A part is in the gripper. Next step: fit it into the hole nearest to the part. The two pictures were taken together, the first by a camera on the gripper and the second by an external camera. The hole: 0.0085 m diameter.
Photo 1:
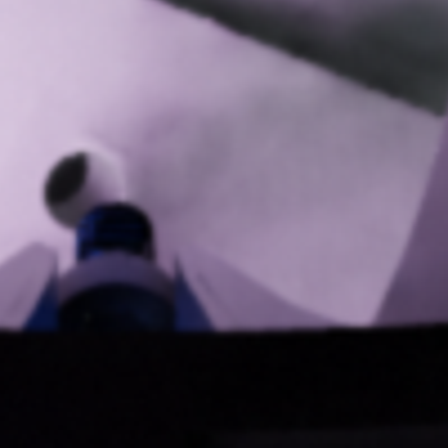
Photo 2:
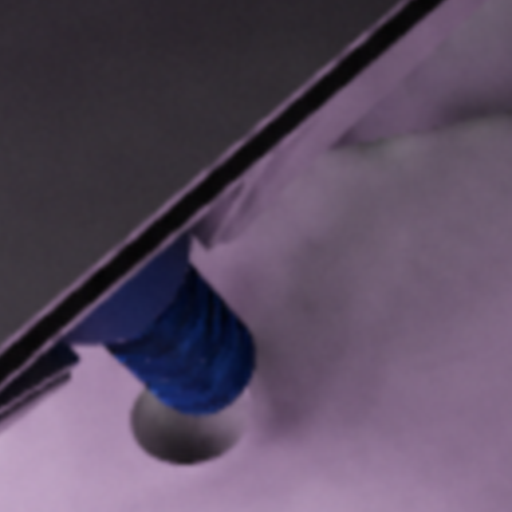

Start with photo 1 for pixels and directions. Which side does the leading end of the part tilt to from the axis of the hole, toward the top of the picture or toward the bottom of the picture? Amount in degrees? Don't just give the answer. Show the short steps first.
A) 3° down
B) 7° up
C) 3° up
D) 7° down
Leading end at (115, 235)
20 mm back along its center line: (115, 311)
If it were straight, that would be at (179, 282)
The difference has a component of 26.9 px toward the bottom of the picture
At about 10.21 px/mm, that's 26.9 / 10.21 = 2.6 mm
Its tail end leans asin(2.6 / 20) = 7° that way, so its leading end points toward the top of the picture
Final answer: B
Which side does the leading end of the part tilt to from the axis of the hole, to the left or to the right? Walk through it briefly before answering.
Leading end at (115, 235)
20 mm back along its center line: (115, 311)
If it were straight, that would be at (179, 282)
The difference has a component of 60.3 px to the left
At about 10.48 px/mm, that's 60.3 / 10.48 = 5.8 mm
Its tail end leans asin(5.8 / 20) = 17° that way, so its leading end points to the right
Final answer: Right
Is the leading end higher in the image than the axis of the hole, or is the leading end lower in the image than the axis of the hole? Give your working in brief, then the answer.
Leading end at (115, 235), hole at (84, 191)
Gap along the axis ≈ 8.8 mm
Pushed straight in, it lands at (91, 217)
Its miss has a component of 26.4 px toward the bottom of the picture
Scale that way ≈ 8.93 px/mm
Offset = 26.4 / 8.93 = 3.0 mm
Final answer: Lower
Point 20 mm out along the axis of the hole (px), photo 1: (142, 232)
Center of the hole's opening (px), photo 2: (190, 412)
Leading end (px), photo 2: (201, 361)
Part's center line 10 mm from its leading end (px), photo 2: (153, 311)
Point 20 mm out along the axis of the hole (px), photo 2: (143, 239)
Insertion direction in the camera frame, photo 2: [0.21, 0.59, 0.78]
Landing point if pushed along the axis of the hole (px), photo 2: (220, 433)
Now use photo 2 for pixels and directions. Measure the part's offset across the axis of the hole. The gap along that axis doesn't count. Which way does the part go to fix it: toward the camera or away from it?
Away from the camera, 2.5 mm.
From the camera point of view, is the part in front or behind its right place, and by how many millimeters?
In front, 2.5 mm
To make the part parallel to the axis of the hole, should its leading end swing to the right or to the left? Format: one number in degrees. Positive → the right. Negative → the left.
-13
